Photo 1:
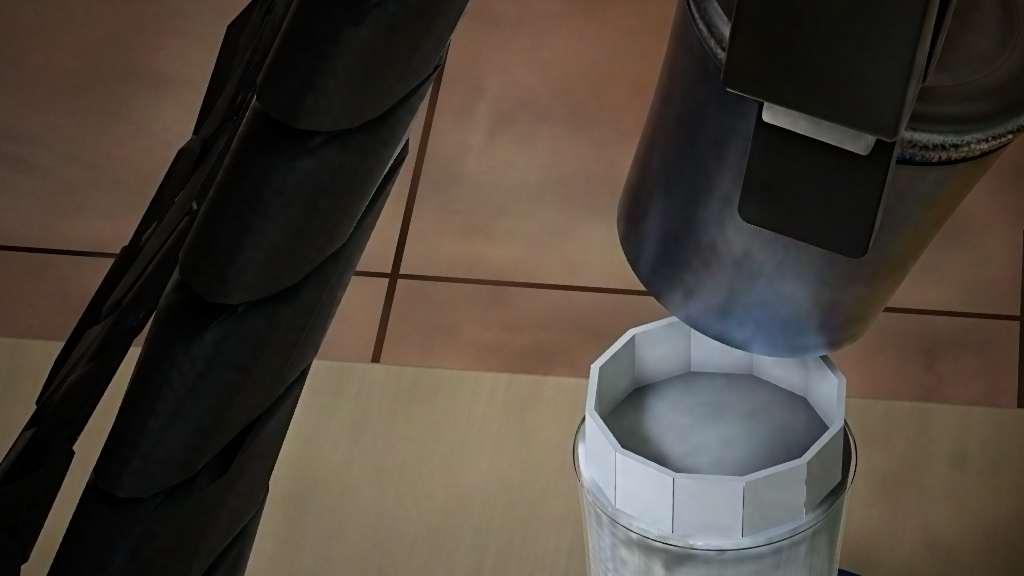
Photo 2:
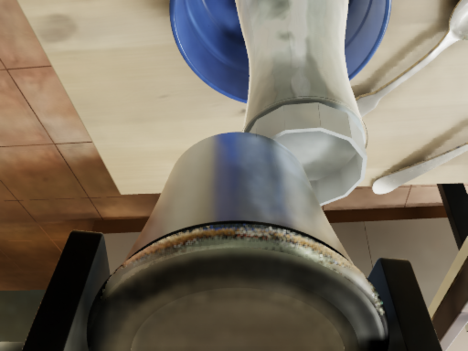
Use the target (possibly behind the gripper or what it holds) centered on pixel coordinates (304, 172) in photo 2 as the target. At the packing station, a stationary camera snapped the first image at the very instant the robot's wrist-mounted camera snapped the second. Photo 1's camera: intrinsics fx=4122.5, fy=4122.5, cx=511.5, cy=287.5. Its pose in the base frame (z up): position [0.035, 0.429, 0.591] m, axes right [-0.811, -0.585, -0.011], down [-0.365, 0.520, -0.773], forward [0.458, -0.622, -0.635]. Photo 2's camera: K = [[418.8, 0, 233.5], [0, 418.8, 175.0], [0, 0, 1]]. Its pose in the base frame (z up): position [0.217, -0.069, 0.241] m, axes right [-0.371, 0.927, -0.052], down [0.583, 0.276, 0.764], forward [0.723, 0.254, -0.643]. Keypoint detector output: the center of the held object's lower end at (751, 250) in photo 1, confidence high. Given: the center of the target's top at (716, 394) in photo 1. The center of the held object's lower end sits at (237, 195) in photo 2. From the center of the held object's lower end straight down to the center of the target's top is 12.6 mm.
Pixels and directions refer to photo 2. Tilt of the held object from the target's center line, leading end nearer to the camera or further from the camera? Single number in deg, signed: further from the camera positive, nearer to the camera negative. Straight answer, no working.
19
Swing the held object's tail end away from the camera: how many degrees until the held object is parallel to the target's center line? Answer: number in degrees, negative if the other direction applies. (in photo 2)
19
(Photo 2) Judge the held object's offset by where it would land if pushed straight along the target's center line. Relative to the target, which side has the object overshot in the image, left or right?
Left
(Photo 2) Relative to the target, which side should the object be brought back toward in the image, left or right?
Right
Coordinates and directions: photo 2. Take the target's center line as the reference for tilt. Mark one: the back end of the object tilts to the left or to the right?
right
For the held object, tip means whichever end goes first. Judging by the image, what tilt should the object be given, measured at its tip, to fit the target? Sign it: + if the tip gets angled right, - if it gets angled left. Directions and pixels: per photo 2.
4°
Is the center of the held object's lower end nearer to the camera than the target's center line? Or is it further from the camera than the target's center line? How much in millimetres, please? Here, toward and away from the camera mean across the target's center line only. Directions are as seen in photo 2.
Nearer, 2.6 mm
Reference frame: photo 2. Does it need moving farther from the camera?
Yes.
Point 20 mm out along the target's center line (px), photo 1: (719, 301)
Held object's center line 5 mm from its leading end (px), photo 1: (761, 230)
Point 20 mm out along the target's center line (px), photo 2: (307, 218)
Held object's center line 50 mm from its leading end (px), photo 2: (237, 313)
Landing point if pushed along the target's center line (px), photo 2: (239, 167)
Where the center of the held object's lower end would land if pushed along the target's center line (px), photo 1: (749, 308)
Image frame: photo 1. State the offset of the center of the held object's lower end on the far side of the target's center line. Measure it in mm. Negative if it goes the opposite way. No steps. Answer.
22.7
